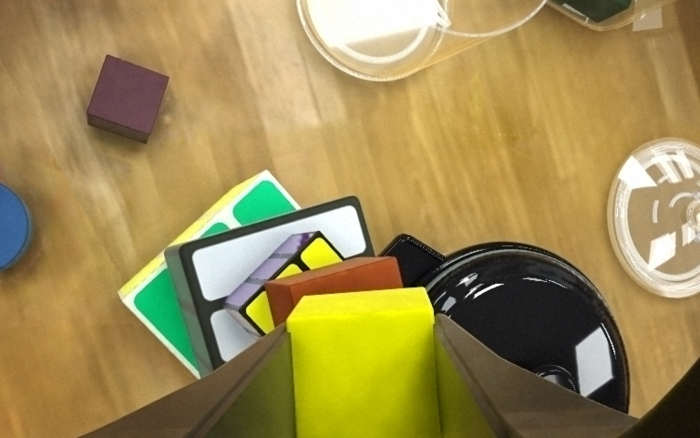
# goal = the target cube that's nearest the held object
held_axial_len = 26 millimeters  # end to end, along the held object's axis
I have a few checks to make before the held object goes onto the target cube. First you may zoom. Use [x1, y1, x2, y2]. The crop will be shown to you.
[210, 178, 470, 438]
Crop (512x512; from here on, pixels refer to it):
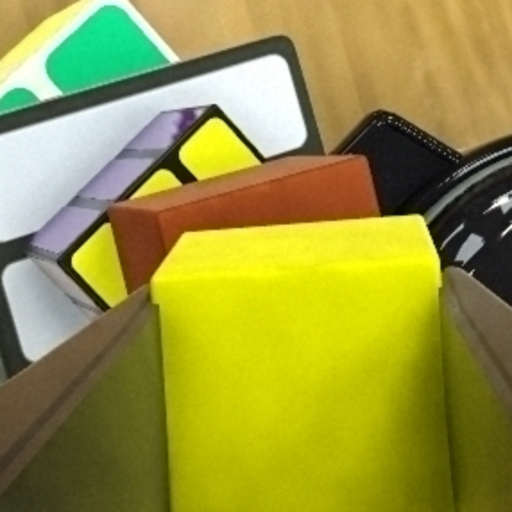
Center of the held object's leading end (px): [311, 342]
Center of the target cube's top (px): [291, 294]
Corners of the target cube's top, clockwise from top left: [153, 211], [368, 152], [421, 372], [210, 444]
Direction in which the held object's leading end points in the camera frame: [0.05, -0.05, 1.00]
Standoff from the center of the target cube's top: 7.2 mm
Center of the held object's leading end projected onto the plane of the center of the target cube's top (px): [288, 334]
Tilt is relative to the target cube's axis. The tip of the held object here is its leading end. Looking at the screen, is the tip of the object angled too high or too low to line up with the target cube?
Too high
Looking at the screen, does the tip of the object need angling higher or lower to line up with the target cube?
Lower
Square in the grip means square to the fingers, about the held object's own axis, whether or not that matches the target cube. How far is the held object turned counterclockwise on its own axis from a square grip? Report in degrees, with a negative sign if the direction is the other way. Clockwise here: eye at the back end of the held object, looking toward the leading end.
1
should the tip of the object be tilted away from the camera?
no
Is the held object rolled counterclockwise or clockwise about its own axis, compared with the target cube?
Clockwise
